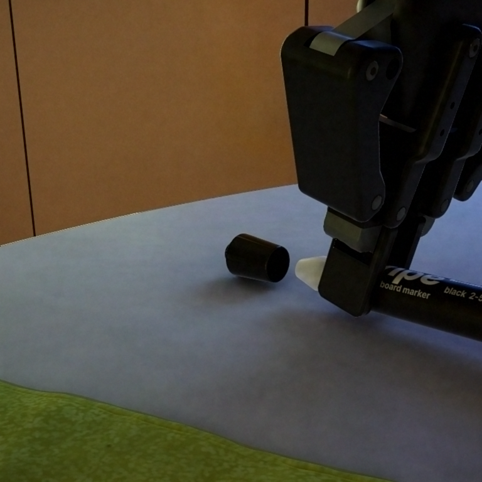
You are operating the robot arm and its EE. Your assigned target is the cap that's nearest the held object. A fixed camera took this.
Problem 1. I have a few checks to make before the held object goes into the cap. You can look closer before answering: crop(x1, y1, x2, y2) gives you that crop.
crop(240, 210, 350, 320)
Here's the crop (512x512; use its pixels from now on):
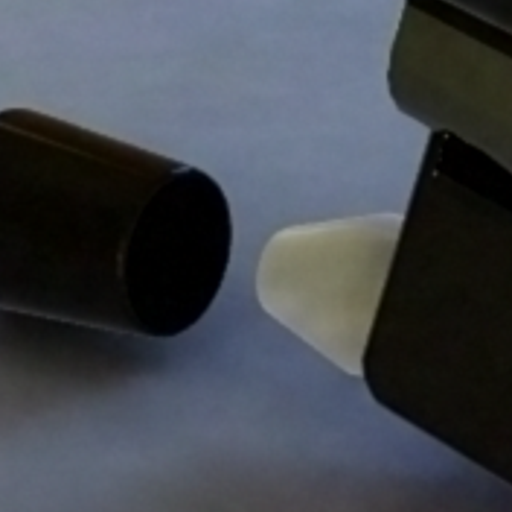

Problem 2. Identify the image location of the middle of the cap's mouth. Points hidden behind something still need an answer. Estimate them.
(177, 254)

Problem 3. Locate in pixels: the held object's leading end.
(284, 271)

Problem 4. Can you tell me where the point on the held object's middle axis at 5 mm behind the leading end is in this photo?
(328, 282)

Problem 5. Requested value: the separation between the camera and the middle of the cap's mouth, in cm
30.0 cm

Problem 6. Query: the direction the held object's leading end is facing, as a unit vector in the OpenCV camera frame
[-0.72, -0.17, 0.67]

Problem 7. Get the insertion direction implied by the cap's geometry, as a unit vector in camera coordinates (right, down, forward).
[-0.73, -0.19, 0.66]

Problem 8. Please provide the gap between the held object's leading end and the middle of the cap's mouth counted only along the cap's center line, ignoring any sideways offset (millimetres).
15.7 mm

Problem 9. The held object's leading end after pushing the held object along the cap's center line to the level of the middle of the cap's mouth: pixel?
(152, 235)

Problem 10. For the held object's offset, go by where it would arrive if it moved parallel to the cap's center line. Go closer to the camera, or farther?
Farther.

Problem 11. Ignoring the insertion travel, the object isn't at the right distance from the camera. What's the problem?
It's too close to the camera.

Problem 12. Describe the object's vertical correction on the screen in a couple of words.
Move it down

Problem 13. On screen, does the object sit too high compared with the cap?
Yes

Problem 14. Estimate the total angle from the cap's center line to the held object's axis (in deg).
1 degree
